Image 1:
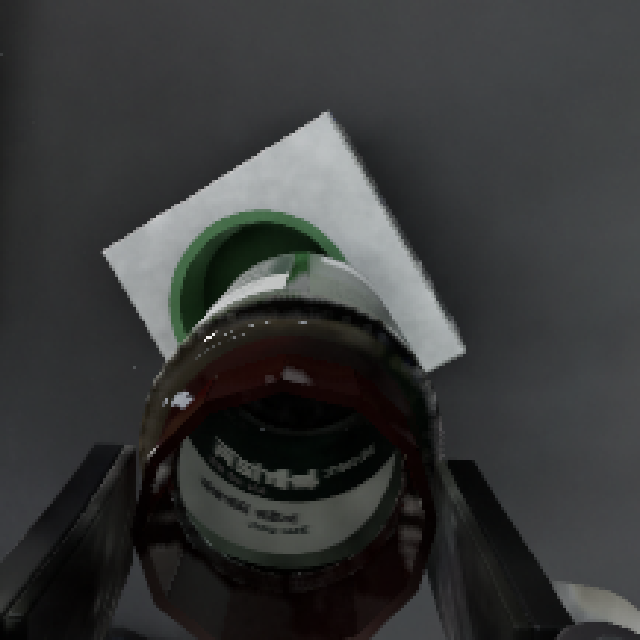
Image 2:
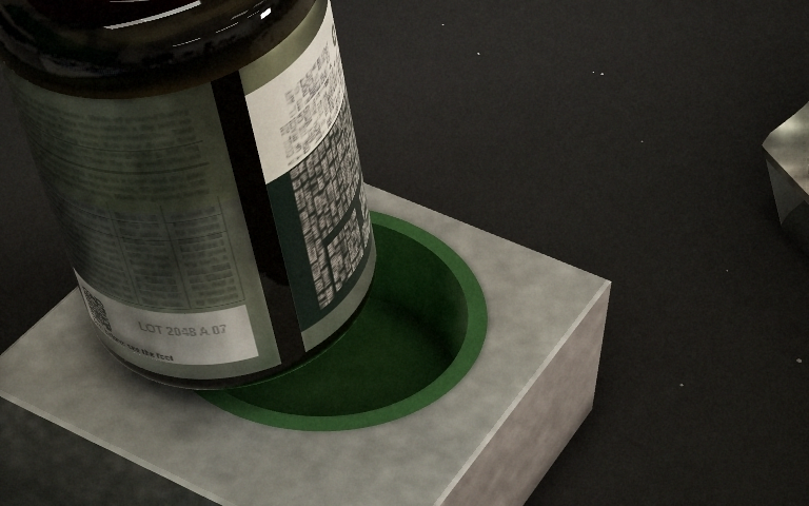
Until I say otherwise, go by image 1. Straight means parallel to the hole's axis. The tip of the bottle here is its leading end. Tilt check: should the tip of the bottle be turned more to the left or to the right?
right

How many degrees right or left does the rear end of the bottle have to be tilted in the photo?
9.8° left.

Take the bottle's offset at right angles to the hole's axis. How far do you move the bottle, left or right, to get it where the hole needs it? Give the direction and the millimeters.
16.3 mm left

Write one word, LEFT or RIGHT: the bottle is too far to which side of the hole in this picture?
RIGHT

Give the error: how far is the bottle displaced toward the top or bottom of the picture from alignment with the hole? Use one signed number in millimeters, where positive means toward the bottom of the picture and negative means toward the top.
+9.3 mm

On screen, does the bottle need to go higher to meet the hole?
Yes

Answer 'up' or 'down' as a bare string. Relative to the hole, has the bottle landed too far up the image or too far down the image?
down
